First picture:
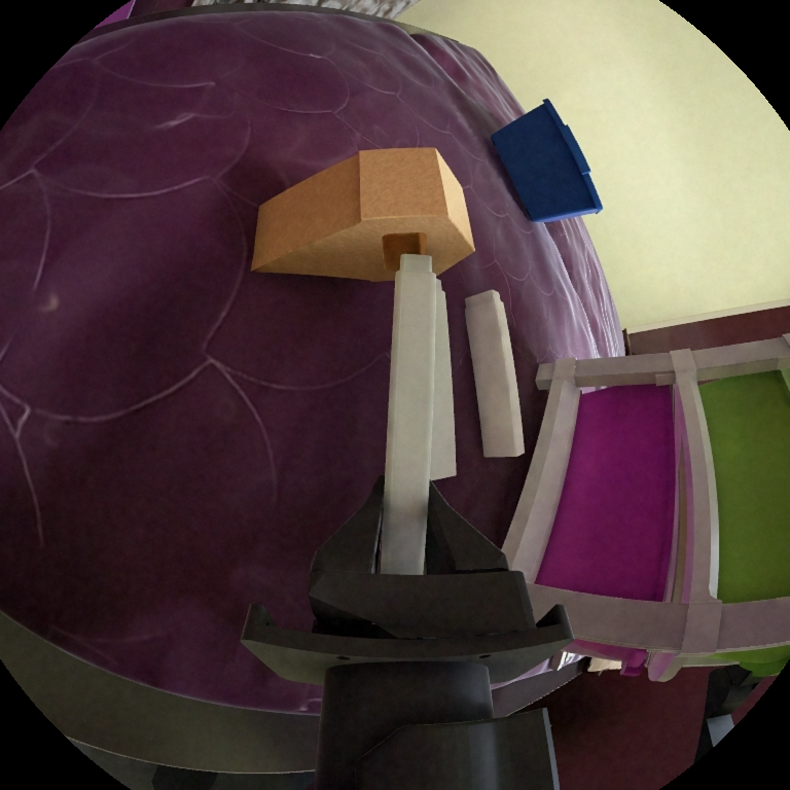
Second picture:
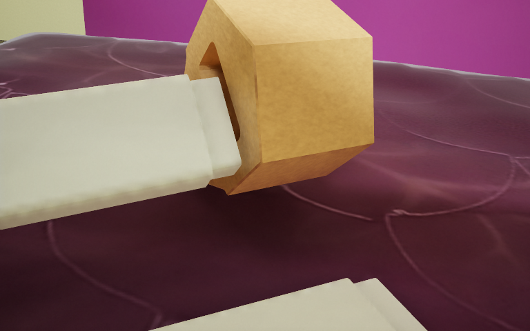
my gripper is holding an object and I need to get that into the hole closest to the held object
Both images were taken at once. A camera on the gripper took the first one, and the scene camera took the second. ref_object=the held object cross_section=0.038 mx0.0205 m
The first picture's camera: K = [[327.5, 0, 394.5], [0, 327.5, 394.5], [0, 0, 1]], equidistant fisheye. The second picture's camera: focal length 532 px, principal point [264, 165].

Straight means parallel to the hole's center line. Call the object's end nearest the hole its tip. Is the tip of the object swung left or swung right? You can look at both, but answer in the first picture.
It's swung right.
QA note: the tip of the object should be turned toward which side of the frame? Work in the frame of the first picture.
Left
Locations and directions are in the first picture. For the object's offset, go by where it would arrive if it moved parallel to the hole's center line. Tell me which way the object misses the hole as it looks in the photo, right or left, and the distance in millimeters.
Right, 4.9 millimeters
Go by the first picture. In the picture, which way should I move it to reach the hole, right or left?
left
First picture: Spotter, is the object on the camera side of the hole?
No
